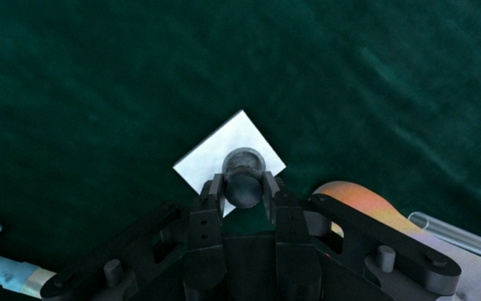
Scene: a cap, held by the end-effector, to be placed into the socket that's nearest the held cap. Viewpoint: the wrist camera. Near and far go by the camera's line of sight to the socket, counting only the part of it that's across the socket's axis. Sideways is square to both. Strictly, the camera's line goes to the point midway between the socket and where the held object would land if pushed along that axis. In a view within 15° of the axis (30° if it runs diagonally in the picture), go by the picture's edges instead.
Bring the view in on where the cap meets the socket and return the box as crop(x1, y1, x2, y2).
crop(200, 110, 300, 210)
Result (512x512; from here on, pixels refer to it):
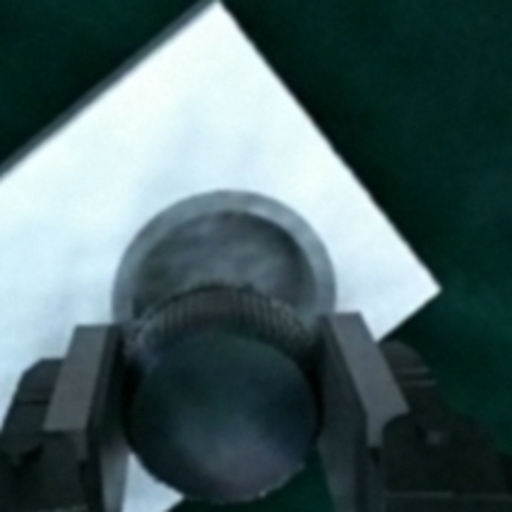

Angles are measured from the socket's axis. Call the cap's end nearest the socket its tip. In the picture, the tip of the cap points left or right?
right

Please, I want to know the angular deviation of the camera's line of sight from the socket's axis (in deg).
20 degrees

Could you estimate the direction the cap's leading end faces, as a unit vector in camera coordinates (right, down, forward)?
[-0.02, -0.32, 0.95]

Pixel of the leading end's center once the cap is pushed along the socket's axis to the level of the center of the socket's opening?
(210, 344)

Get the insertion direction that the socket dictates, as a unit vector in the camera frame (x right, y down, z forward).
[-0.14, -0.22, 0.97]

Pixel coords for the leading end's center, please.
(219, 366)

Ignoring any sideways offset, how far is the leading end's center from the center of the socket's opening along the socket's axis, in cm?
0.98 cm

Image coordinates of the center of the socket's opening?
(225, 301)

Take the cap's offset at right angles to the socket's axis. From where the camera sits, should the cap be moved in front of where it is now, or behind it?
in front

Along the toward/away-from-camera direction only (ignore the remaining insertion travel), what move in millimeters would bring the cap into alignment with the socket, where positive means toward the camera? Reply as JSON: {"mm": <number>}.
{"mm": 5.7}
